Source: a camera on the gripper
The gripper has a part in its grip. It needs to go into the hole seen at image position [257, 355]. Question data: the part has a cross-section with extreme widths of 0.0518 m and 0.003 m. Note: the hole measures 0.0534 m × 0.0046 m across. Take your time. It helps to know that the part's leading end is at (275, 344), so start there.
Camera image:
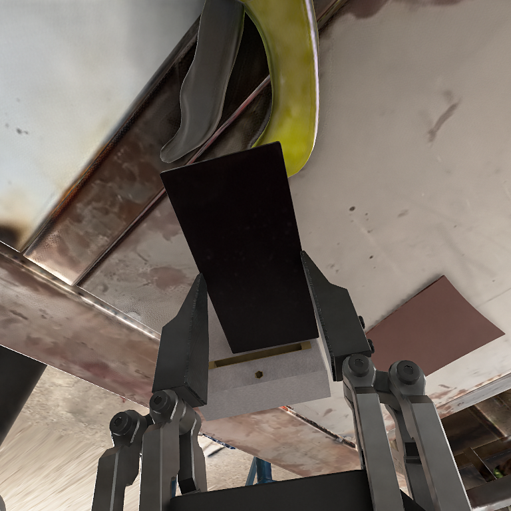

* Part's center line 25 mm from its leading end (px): (265, 312)
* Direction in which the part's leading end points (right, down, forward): [0.24, 0.84, 0.49]
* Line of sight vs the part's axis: 44°
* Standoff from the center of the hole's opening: 5 mm
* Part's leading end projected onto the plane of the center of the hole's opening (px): (276, 349)
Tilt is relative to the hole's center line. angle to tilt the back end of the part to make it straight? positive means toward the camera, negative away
+4°
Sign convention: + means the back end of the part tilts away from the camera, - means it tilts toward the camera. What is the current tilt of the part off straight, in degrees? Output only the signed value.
+4
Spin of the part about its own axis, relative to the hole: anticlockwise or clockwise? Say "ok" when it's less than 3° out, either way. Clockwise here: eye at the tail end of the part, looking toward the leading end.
ok
